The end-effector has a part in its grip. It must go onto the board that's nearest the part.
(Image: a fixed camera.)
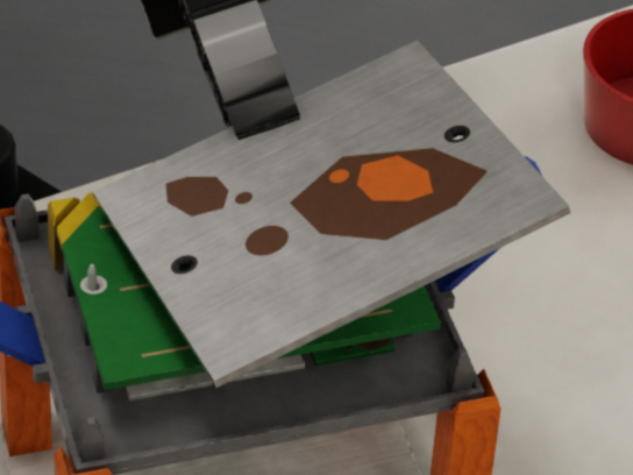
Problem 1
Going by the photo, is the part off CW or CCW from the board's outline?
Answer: It's off 8.2° CCW.
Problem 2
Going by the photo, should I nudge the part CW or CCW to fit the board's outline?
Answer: Nudge it 8.2° CW.
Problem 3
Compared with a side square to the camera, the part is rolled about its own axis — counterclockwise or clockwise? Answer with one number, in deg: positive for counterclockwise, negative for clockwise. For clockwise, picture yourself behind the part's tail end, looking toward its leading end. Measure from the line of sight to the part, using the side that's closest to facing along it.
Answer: 13.4
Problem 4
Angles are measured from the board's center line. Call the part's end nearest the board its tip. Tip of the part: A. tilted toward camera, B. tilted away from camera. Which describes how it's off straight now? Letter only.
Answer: A
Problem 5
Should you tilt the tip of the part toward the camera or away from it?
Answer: away
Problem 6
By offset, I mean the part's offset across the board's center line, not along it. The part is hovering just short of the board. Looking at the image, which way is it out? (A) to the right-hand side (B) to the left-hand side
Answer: A
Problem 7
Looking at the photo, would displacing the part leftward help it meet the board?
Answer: Yes
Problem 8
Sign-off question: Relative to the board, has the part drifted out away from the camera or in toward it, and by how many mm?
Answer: In toward the camera, 4.5 mm
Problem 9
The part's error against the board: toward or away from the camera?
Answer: Toward
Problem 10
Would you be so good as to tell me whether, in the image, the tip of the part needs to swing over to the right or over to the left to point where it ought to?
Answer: It needs to swing 15.9° over to the left.
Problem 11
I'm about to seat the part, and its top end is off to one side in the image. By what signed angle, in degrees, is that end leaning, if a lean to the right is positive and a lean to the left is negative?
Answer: -15.9°
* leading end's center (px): x=325, y=205
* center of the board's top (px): x=240, y=259
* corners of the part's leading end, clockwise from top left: x=94, y=199, x=419, y=47, x=571, y=213, x=216, y=388
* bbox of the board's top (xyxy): [60, 152, 439, 378]
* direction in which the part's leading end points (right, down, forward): [0.20, 0.77, 0.61]
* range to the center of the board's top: 96.3 cm
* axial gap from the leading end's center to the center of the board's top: 34.1 mm
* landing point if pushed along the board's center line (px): x=320, y=271
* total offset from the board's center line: 30.9 mm
